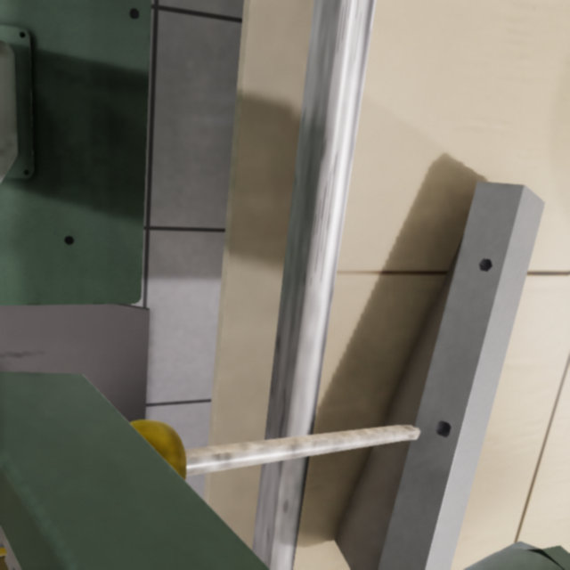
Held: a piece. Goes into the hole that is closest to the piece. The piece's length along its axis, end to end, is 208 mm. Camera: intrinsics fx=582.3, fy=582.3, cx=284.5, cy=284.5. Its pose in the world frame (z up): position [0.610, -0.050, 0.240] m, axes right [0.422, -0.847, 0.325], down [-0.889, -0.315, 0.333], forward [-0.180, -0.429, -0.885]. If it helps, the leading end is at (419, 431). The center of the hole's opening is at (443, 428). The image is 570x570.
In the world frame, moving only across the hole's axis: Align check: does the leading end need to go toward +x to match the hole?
No

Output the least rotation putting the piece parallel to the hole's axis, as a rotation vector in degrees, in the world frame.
[-1, 0, 0]

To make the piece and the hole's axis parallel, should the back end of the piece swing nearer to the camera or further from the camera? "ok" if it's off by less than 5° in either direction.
ok

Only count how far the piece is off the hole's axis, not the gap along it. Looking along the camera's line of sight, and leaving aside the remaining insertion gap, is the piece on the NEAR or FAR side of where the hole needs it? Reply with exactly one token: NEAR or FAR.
NEAR

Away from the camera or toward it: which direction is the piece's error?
Toward the camera.

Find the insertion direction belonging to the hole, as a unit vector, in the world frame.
[0.00, -0.91, -0.42]

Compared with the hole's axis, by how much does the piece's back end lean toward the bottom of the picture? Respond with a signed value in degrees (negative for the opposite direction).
1

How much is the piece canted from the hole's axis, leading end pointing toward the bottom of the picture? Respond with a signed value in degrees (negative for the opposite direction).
-1

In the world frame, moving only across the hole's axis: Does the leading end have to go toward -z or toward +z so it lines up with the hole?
-z

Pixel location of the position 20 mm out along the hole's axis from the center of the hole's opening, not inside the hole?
(422, 431)

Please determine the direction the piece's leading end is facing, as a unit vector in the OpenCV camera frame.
[0.62, 0.14, 0.77]

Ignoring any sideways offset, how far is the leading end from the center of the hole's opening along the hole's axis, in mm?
31.7 mm

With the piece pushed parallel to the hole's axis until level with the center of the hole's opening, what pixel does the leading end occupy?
(453, 428)

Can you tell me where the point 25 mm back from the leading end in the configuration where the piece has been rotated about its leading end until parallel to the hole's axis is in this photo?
(385, 435)
